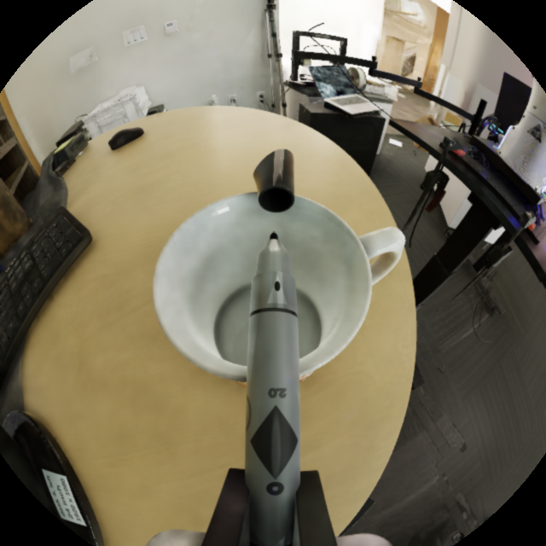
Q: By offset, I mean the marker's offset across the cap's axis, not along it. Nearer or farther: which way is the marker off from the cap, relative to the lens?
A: Farther
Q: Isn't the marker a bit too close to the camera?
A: No
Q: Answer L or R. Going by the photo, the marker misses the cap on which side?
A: L
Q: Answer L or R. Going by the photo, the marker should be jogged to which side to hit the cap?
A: R
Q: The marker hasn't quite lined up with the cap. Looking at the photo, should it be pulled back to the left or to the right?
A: It should be pulled back to the right.
